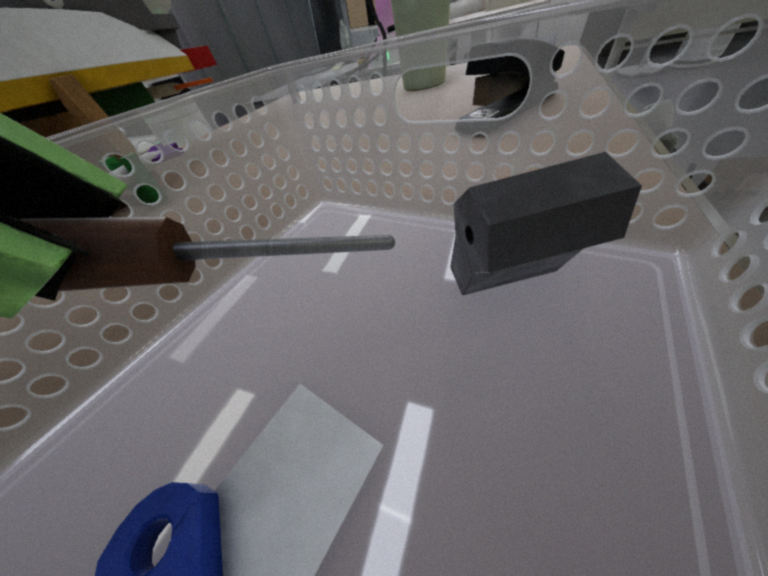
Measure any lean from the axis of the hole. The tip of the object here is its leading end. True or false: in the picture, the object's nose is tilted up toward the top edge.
False

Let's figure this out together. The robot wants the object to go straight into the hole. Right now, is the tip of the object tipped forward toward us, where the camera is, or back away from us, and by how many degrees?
Back away from us, 12.8 degrees.

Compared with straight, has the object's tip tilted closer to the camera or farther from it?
Farther from the camera.

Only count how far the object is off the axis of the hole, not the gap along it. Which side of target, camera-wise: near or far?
Far.

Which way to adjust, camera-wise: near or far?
Near.

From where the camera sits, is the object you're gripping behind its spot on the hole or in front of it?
Behind

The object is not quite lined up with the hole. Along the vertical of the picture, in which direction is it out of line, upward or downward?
Upward

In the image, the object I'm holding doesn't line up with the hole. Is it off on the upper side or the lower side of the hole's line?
upper

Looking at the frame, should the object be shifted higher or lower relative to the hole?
Lower
